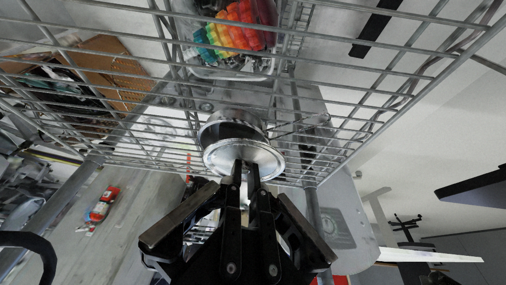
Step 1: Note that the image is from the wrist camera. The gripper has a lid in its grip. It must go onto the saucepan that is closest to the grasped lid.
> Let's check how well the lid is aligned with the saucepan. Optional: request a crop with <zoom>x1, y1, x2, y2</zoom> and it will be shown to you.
<zoom>150, 10, 350, 210</zoom>
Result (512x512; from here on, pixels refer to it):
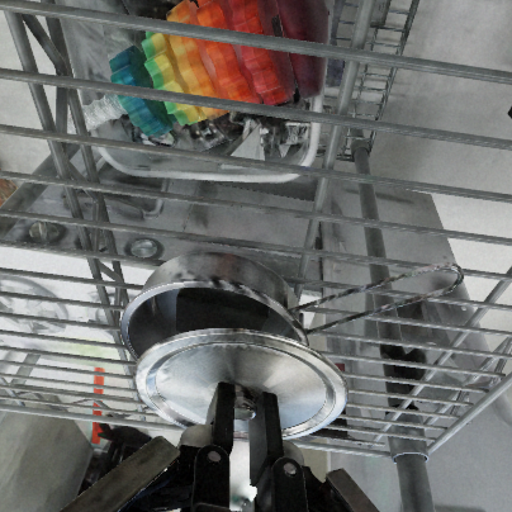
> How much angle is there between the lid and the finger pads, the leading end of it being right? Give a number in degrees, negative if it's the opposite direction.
0
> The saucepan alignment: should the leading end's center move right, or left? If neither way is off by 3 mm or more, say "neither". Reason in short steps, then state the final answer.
Leading end at (241, 394), saucepan at (215, 351)
Gap along the axis ≈ 27.0 mm
Pushed straight on, it lands at (247, 349)
Its miss has a component of 31.5 px right
Scale that way ≈ 1.91 px/mm
Offset = 31.5 / 1.91 = 16.5 mm
=> Left
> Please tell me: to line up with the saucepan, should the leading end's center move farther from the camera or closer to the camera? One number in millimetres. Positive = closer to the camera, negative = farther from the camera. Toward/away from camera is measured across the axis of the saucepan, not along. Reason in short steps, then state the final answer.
Leading end at (241, 394), saucepan at (215, 351)
Gap along the axis ≈ 27.0 mm
Pushed straight on, it lands at (247, 349)
Its miss has a component of 7.2 px closer to the camera
Scale that way ≈ 1.13 px/mm
Offset = 7.2 / 1.13 = 6.4 mm
=> -6.4
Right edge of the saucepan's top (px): (306, 366)
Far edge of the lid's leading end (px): (230, 436)
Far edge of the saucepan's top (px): (209, 397)
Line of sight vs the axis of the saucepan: 54°
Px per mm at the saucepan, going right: 1.9
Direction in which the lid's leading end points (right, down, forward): [0.06, -0.78, 0.62]
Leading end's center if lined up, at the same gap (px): (206, 395)
